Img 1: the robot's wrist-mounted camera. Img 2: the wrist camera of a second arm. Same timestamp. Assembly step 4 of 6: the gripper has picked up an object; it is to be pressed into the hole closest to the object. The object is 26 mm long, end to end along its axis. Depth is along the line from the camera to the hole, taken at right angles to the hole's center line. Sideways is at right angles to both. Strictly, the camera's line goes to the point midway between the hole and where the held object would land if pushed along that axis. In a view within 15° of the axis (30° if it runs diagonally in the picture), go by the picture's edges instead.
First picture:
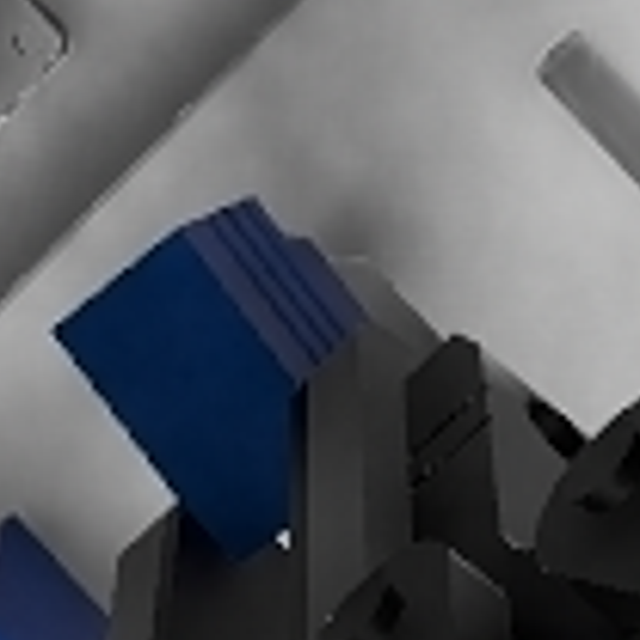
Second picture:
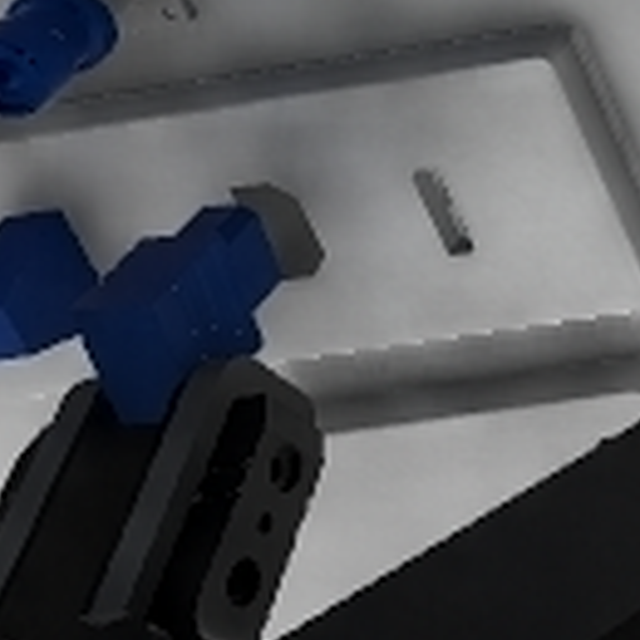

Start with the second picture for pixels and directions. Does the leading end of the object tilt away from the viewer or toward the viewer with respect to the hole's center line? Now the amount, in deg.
away, 1 deg

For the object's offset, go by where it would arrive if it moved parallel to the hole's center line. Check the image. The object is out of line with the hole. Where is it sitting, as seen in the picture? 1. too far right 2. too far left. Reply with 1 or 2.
2

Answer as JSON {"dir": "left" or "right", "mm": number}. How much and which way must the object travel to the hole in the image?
{"dir": "right", "mm": 2.3}

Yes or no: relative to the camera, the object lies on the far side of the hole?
No
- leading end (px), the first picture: x=318, y=333
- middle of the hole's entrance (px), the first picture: x=371, y=354
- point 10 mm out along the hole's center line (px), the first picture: x=334, y=380
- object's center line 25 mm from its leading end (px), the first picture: x=209, y=398
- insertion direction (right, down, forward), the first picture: [0.36, -0.24, 0.90]
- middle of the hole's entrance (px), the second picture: x=281, y=231
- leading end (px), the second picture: x=245, y=247
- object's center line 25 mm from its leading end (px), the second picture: x=138, y=361
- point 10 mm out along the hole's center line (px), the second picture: x=242, y=274
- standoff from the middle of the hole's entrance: 8.3 mm
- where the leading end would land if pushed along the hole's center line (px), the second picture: x=278, y=213
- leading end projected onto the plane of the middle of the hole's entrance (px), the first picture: x=350, y=313

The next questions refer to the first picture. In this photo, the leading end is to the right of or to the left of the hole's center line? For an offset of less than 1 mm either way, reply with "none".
left
